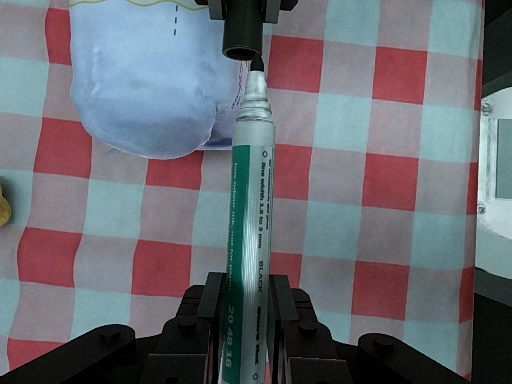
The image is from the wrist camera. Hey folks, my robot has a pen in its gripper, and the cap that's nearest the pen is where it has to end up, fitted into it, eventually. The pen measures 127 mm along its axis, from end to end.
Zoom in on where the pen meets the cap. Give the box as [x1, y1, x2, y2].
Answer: [210, 0, 360, 150]
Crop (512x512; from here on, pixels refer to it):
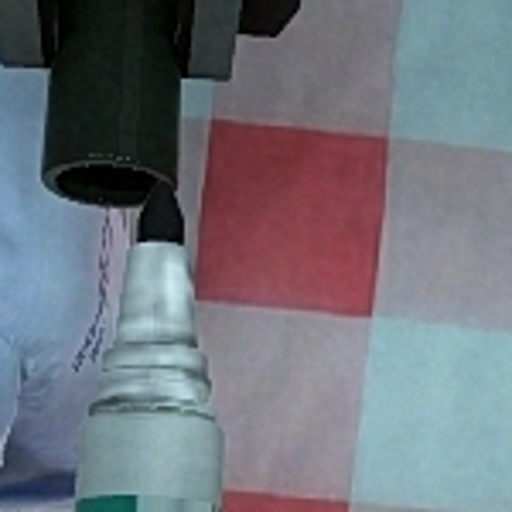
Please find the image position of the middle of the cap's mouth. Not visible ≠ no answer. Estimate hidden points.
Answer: (109, 185)
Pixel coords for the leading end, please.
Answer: (162, 183)
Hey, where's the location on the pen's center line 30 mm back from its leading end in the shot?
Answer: (151, 456)
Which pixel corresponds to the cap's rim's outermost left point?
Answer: (55, 181)
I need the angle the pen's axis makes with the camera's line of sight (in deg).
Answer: 70 degrees
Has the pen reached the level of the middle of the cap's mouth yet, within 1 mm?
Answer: no
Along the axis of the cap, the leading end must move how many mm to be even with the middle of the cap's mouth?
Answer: 4.0 mm
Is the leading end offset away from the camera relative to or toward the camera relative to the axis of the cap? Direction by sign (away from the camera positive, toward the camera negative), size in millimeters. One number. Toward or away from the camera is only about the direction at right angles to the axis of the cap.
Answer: -13.3
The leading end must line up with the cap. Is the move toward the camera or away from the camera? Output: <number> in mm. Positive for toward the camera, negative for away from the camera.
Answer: -13.3
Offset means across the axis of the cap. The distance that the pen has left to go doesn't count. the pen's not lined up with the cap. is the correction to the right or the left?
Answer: to the left
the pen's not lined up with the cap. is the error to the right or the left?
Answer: to the right
